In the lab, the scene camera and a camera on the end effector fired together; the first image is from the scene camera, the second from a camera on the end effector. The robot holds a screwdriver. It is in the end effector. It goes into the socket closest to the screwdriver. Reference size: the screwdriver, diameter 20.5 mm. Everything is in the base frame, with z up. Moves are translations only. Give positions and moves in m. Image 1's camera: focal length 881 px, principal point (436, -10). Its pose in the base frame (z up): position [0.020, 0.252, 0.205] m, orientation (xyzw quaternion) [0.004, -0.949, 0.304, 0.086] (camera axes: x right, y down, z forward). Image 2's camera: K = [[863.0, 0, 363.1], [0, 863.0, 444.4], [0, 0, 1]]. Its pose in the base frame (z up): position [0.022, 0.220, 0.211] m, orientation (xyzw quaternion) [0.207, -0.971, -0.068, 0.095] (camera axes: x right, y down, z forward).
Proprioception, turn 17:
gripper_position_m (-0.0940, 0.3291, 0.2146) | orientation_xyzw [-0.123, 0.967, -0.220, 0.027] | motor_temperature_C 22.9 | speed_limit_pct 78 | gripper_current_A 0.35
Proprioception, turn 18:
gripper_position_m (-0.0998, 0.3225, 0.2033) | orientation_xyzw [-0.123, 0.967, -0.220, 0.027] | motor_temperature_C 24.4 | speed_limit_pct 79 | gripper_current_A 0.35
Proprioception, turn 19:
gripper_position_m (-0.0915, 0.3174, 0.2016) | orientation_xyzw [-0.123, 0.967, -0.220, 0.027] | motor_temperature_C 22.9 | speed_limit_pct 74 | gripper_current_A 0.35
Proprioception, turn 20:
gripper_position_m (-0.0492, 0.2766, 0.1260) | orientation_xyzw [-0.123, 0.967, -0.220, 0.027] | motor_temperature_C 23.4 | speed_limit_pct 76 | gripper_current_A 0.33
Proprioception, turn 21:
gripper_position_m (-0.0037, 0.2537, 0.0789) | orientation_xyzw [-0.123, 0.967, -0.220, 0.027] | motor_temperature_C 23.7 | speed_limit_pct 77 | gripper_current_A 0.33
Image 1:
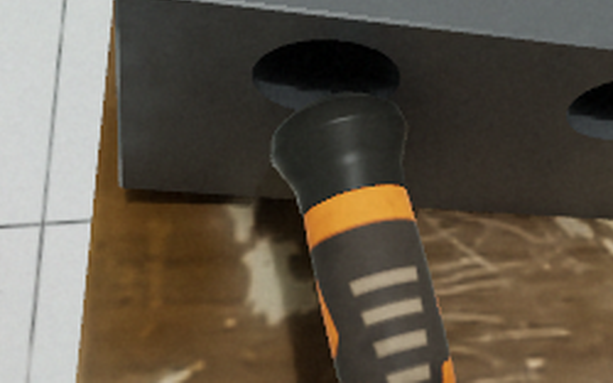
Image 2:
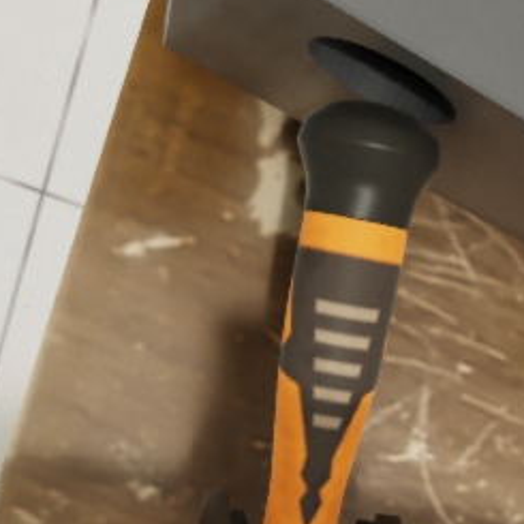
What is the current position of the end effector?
(-0.0037, 0.2537, 0.0789)

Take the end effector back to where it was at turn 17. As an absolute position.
(-0.0940, 0.3291, 0.2146)

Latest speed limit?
77%

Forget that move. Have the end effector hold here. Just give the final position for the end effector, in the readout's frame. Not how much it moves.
(-0.0037, 0.2537, 0.0789)
